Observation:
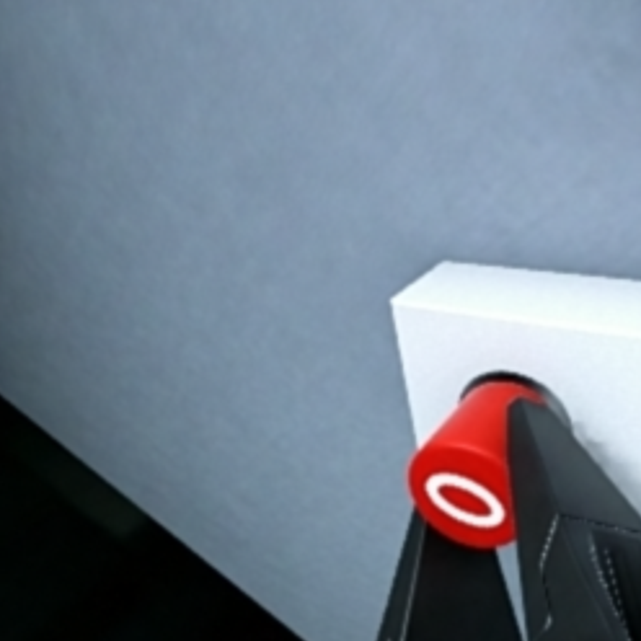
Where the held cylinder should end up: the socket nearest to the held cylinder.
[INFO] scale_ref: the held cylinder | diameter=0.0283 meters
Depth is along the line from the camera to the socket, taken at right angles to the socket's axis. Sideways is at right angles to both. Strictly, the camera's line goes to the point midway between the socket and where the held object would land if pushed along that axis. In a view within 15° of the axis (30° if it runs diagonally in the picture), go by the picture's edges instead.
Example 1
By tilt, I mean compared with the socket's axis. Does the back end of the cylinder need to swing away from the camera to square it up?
Yes
